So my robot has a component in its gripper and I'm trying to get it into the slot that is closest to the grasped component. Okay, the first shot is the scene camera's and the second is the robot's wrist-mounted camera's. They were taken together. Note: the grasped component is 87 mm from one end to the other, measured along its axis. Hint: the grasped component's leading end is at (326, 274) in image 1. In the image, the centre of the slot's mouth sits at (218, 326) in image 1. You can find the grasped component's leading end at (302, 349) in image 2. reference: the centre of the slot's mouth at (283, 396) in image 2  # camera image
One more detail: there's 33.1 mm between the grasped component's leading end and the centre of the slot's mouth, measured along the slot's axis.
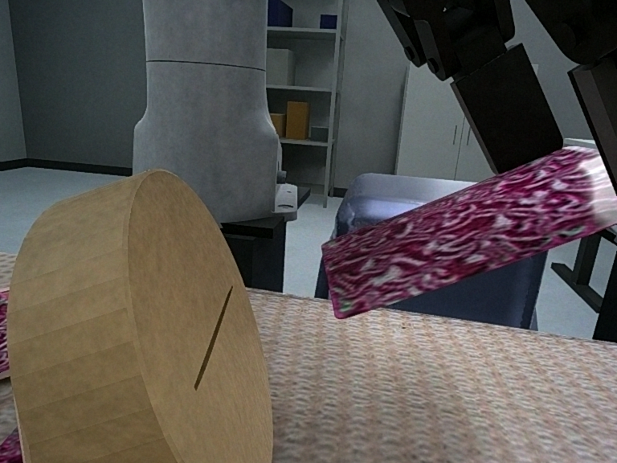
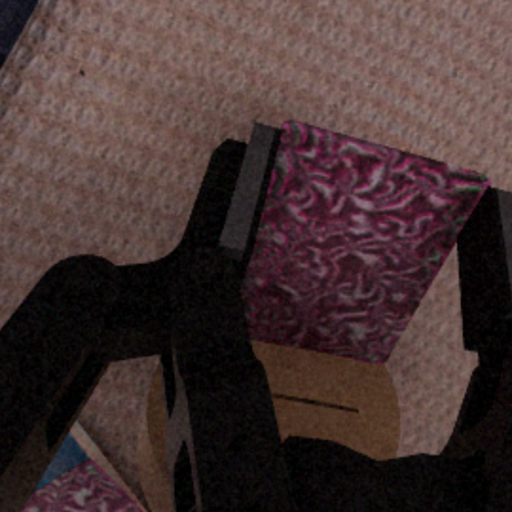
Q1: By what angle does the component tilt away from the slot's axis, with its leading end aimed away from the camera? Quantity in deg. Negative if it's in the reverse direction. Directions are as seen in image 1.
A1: 1
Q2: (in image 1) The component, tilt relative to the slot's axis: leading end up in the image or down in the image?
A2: down
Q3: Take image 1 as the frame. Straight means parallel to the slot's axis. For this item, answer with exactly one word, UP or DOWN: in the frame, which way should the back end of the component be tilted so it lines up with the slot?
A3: DOWN
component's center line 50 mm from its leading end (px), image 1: (500, 208)
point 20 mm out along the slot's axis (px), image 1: (286, 304)
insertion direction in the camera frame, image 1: [-0.95, 0.31, 0.06]
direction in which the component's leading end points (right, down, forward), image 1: [-0.93, 0.36, 0.07]
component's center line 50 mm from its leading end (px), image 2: (349, 248)
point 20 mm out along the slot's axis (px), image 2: (298, 363)
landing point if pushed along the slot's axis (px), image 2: (277, 406)
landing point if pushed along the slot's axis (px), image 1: (213, 310)
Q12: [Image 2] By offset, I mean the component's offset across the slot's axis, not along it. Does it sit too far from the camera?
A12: No.
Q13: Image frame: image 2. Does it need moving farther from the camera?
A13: Yes.
